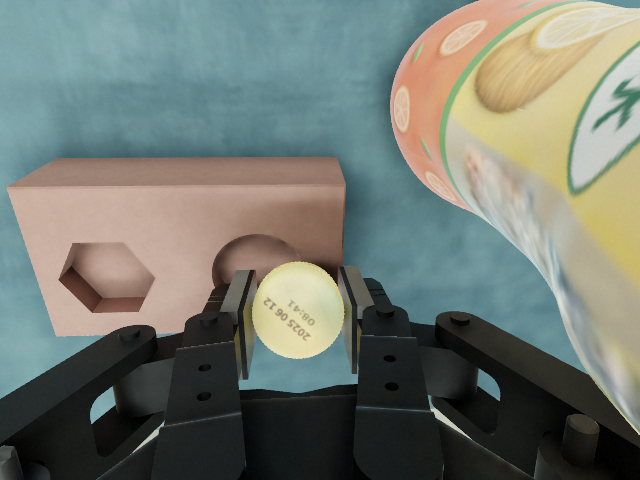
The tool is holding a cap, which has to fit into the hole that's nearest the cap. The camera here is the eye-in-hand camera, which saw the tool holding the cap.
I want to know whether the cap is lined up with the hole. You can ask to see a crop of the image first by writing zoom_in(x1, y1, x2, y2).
zoom_in(200, 180, 490, 470)
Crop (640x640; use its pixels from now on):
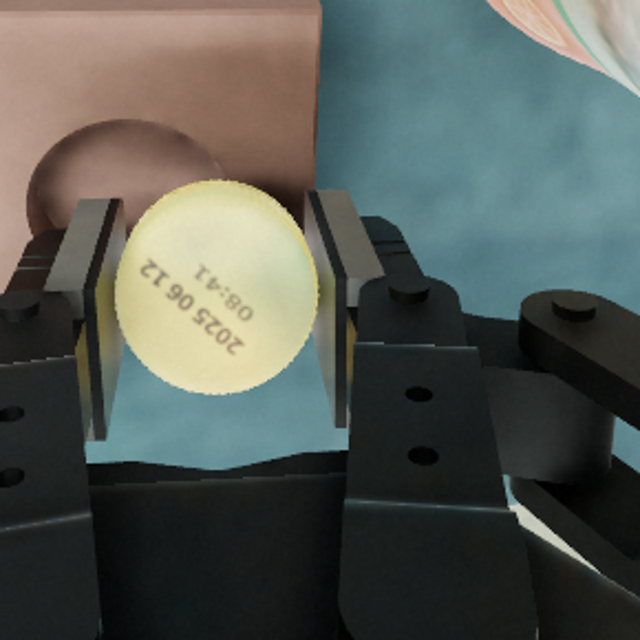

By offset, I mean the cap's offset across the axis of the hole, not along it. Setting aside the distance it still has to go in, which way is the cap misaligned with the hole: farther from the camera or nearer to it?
Farther

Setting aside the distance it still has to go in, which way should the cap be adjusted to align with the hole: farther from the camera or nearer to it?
Nearer

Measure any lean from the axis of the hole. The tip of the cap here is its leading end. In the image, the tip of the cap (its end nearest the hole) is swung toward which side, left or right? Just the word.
right

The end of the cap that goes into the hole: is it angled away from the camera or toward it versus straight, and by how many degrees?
Away from the camera, 24°

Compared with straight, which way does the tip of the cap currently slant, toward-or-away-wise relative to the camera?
Away from the camera

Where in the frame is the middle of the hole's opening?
[130, 211]

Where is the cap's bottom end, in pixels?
[217, 273]

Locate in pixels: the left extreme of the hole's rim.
[25, 206]

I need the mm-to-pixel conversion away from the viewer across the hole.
5.1

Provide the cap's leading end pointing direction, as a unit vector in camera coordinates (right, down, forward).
[-0.05, -0.05, 1.00]

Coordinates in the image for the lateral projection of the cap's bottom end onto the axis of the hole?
[126, 243]

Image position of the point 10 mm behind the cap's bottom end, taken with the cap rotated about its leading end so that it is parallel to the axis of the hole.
[217, 311]

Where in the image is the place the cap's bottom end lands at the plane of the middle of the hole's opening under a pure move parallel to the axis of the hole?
[216, 240]
